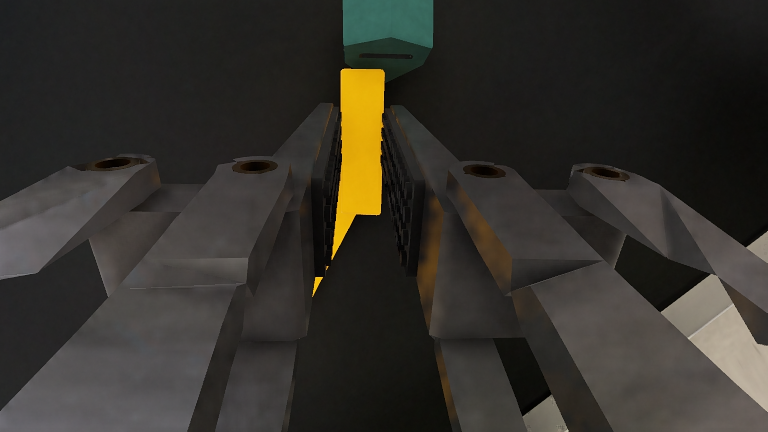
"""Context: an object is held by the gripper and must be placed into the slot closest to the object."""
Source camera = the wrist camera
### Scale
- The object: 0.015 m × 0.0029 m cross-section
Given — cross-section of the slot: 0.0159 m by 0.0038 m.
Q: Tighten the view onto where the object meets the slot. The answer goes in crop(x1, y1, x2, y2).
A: crop(280, 0, 490, 210)
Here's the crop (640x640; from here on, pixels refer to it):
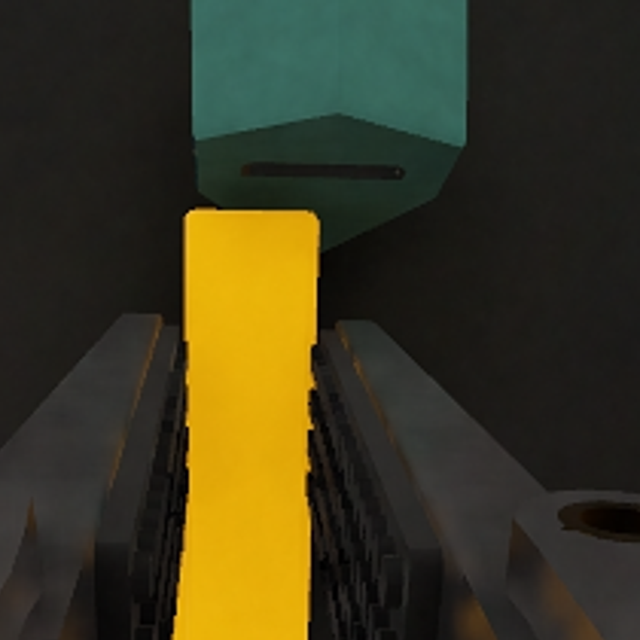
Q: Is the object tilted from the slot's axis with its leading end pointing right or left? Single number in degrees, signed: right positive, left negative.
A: +1
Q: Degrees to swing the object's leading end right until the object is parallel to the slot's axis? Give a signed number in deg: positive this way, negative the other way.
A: -1
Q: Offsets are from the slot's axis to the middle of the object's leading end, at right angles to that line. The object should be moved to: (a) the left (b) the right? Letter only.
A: b
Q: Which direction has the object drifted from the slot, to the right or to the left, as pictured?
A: It has drifted to the left.
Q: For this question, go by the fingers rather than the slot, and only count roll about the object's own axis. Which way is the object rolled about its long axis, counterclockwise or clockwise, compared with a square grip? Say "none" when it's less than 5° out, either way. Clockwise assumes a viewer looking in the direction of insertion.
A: Counterclockwise
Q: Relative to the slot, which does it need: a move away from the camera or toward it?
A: toward
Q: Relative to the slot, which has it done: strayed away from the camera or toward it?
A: away
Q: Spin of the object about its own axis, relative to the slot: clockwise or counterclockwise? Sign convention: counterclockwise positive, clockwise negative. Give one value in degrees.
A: +9
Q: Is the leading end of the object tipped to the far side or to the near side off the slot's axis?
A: Near side
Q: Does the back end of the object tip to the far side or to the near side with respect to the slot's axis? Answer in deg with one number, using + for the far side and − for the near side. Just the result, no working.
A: +9
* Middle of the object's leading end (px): [251, 211]
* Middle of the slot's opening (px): [323, 171]
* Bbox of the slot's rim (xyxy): [248, 163, 397, 179]
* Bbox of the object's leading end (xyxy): [183, 208, 319, 214]
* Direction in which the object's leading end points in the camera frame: [0.03, -0.97, -0.23]
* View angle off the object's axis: 82°
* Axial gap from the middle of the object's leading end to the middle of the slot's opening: 1.9 mm
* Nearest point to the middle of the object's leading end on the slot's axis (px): [323, 189]
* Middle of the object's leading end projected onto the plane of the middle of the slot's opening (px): [251, 193]
